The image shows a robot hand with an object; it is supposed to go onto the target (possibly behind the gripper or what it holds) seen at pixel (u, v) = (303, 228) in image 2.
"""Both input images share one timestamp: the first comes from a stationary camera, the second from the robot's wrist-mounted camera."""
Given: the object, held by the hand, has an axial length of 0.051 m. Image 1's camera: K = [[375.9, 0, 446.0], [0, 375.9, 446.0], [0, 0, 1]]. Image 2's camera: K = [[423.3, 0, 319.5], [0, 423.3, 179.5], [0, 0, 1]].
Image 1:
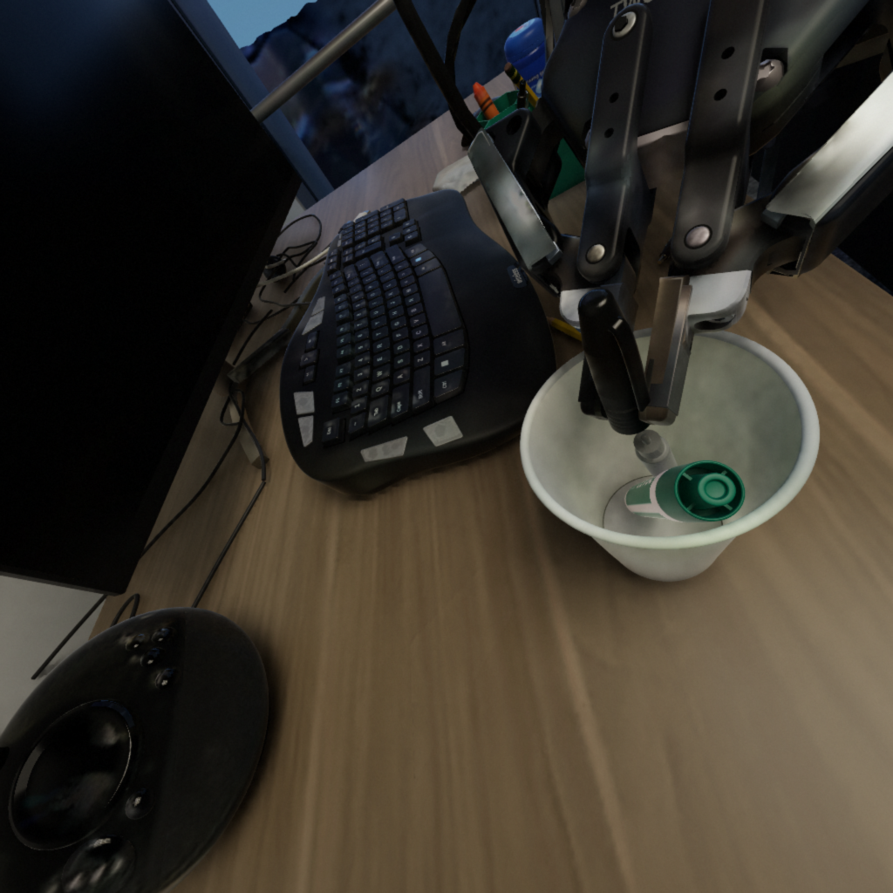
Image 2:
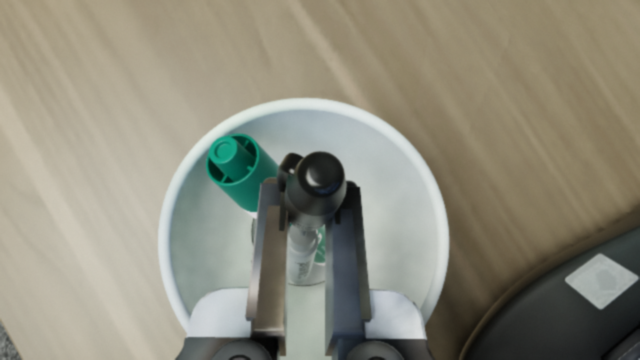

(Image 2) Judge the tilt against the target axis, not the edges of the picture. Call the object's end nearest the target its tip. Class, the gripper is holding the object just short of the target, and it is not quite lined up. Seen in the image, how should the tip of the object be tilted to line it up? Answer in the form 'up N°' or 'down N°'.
up 4.9°
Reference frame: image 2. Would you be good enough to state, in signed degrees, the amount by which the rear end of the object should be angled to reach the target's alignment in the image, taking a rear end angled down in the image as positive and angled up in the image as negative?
+4.9°
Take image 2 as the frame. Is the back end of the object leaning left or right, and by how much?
Right, 1.6°
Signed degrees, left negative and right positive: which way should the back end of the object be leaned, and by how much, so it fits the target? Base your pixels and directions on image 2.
-1.6°
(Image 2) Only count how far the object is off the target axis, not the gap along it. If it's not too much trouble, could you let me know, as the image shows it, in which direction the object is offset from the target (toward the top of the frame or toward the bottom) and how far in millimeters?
Toward the top of the frame, 6 mm
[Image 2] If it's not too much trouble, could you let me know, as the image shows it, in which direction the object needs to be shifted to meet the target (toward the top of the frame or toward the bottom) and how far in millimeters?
Toward the bottom of the frame, 6 mm
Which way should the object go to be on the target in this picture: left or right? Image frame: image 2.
left
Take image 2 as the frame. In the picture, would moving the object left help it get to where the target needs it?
Yes
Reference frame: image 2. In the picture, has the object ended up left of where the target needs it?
No
